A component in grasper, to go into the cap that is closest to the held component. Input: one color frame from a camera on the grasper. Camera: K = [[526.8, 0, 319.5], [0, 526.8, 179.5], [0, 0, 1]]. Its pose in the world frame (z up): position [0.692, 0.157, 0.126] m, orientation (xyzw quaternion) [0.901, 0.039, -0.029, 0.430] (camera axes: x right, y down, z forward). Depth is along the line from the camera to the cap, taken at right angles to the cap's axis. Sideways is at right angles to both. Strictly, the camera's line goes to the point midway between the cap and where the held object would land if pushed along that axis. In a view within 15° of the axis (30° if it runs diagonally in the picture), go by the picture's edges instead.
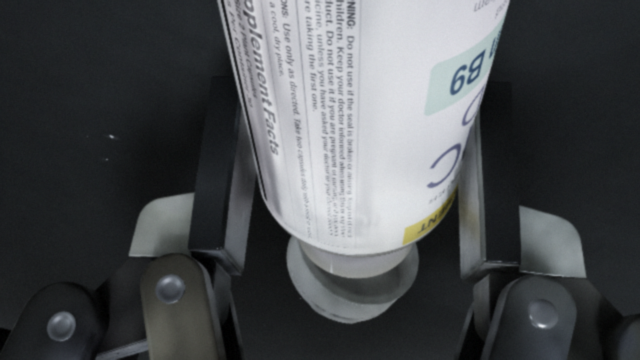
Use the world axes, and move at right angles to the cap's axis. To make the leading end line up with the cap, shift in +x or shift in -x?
+x
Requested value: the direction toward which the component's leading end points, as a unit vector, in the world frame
[0.09, -1.00, -0.04]
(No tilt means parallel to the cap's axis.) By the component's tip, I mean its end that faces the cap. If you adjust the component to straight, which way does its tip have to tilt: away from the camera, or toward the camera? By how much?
Toward the camera, 12 degrees
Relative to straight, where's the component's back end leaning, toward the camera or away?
It's leaning toward the camera.
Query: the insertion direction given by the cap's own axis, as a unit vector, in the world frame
[-0.26, -0.97, 0.00]
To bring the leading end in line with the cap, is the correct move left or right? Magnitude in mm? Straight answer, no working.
right, 4.2 mm
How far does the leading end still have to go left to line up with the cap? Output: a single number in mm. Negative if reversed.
-4.2
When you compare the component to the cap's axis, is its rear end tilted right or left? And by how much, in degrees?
left, 17°
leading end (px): (356,224)
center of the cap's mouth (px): (359,243)
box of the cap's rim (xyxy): [304, 196, 411, 296]
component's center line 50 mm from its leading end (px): (357,103)
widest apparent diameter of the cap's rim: 115 px
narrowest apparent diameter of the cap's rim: 90 px
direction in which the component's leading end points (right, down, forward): [0.05, 0.60, 0.80]
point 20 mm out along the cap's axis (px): (385,208)
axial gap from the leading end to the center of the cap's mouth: 8.6 mm
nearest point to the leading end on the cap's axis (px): (370,229)
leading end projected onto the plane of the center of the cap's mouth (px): (346,238)
